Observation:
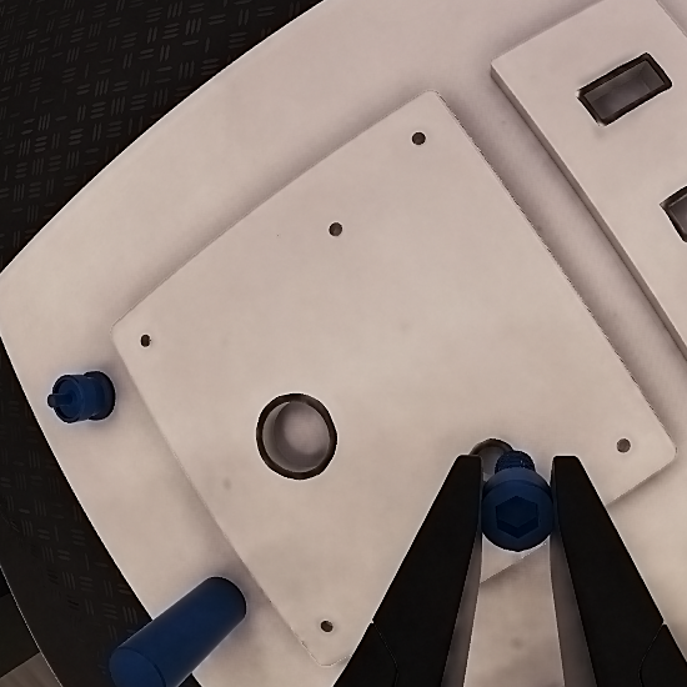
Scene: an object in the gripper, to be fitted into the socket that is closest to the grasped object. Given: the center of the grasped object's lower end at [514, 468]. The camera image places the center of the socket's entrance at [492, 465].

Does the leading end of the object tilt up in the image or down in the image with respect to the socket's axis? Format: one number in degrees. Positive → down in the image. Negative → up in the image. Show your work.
Leading end at [514, 468]
20 mm back along its center line: [516, 501]
If it were straight, that would be at [516, 491]
The difference has a component of 10.3 px down in the image
At about 5.48 px/mm, that's 10.3 / 5.48 = 1.9 mm
Its tail end leans asin(1.9 / 20) = 5° that way, so its leading end points up in the image
=> -5
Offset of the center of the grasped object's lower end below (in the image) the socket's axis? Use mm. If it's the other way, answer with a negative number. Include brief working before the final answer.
Leading end at [514, 468], socket at [492, 465]
Gap along the axis ≈ 18.7 mm
Pushed straight in, it lands at [513, 453]
Its miss has a component of 11.9 px up in the image
Scale that way ≈ 4.11 px/mm
Offset = 11.9 / 4.11 = 2.9 mm
=> -2.9
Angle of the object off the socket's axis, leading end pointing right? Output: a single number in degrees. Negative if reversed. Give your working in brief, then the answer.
Leading end at [514, 468]
20 mm back along its center line: [516, 501]
If it were straight, that would be at [516, 491]
The difference has a component of 0.2 px right
At about 5.69 px/mm, that's 0.2 / 5.69 = 0.0 mm
Its tail end leans asin(0.0 / 20) = 0° that way
=> 0
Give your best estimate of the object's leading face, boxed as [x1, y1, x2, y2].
[495, 449, 534, 487]
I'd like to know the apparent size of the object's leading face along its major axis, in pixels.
40
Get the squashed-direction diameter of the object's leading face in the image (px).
37
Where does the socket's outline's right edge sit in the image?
[511, 465]
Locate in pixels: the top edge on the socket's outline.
[492, 446]
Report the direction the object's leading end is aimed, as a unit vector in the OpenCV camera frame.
[0.03, -0.11, 0.99]
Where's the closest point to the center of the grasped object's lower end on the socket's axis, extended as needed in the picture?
[490, 482]
